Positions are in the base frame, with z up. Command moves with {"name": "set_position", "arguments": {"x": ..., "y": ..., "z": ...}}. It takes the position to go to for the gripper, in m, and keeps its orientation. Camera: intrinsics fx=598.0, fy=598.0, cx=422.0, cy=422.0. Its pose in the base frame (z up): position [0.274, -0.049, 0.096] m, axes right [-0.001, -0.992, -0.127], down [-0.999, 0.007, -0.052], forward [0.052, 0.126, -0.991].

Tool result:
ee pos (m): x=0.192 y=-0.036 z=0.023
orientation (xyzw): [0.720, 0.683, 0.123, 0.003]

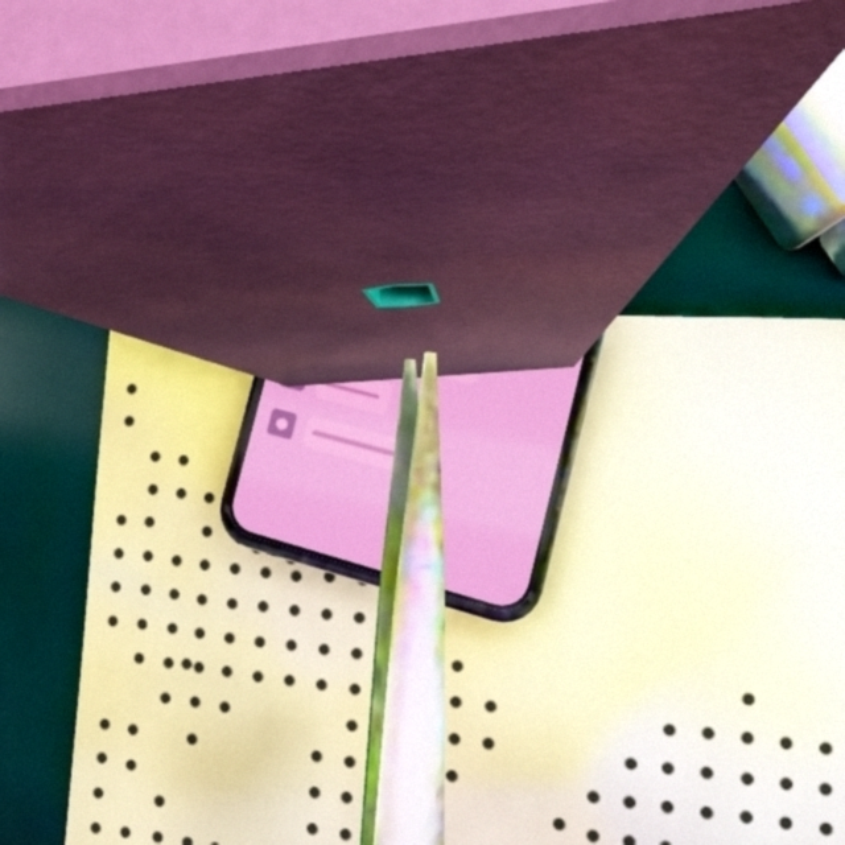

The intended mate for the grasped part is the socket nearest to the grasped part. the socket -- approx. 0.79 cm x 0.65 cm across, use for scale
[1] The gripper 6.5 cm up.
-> {"name": "set_position", "arguments": {"x": 0.192, "y": -0.036, "z": 0.088}}
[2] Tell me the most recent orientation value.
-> [0.720, 0.683, 0.123, 0.003]
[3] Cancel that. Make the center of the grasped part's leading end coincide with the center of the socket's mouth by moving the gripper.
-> {"name": "set_position", "arguments": {"x": 0.198, "y": -0.035, "z": 0.030}}
